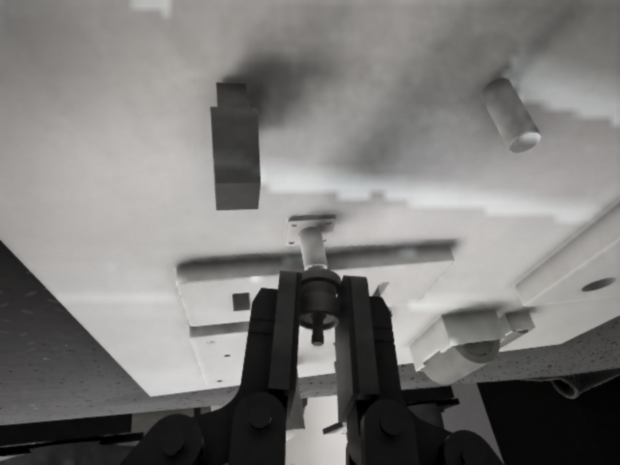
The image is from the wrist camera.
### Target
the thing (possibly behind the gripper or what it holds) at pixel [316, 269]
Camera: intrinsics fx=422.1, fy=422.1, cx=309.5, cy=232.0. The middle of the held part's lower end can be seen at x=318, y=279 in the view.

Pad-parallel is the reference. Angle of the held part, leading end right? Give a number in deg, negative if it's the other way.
0
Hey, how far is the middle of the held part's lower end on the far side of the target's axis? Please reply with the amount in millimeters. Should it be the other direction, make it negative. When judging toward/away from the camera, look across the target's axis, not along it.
-6.9
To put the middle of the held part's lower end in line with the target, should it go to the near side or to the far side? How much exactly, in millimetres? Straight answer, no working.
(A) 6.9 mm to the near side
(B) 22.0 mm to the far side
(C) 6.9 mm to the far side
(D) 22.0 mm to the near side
C
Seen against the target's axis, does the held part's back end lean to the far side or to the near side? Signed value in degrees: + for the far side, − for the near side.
-7
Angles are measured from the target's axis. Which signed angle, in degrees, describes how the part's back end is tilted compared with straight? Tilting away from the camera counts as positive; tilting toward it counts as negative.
-7°
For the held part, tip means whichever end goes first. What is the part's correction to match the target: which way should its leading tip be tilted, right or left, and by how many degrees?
Left, 10 degrees
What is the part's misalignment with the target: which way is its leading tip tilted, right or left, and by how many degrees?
Right, 10 degrees
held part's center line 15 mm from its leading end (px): x=317, y=321
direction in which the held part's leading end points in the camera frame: [0.03, -0.79, 0.61]
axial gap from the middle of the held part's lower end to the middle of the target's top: 7.2 mm
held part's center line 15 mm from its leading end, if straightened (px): x=326, y=323
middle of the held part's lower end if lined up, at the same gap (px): x=319, y=288
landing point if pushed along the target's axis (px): x=315, y=260
